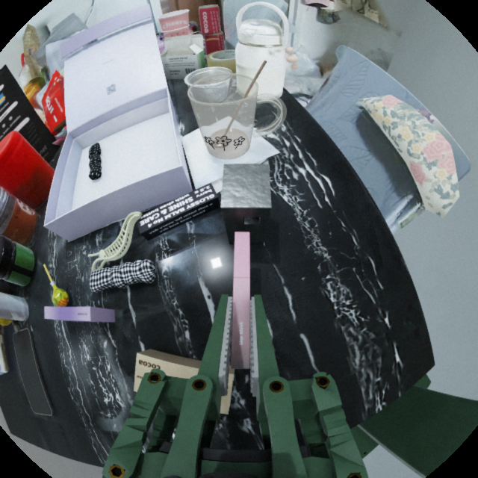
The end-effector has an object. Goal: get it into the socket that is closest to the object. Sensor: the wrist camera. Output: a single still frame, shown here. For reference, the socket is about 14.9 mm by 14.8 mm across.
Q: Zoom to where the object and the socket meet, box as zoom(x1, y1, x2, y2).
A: zoom(180, 190, 290, 300)
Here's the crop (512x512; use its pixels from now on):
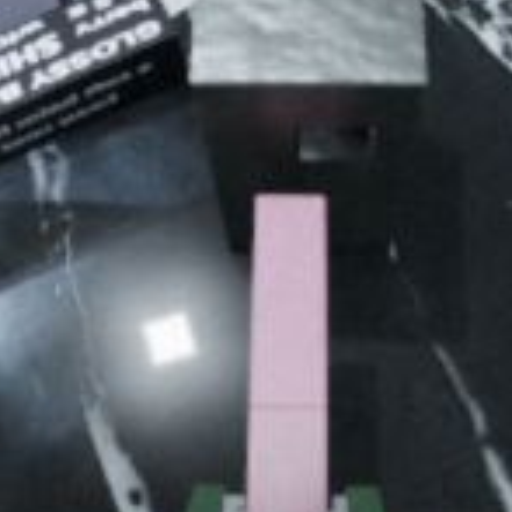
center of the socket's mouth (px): (334, 144)
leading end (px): (290, 212)
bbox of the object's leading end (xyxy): [255, 193, 325, 229]
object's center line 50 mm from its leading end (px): (287, 460)
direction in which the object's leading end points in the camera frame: [0.02, -0.85, 0.52]
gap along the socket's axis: 12.5 mm
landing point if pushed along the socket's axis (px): (290, 153)
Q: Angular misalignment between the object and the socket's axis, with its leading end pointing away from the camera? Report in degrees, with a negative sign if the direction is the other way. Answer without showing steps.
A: +10.5
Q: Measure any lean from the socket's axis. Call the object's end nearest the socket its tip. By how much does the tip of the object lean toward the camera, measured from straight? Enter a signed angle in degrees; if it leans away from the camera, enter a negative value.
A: -10.5°
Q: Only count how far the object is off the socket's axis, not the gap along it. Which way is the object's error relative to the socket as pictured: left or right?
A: Left
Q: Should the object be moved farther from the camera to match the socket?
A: No
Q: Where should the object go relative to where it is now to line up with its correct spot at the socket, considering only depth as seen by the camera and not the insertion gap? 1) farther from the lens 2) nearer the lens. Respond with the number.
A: 2
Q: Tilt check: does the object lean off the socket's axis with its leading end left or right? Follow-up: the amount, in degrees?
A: left, 0.5°
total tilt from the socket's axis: 10.5°
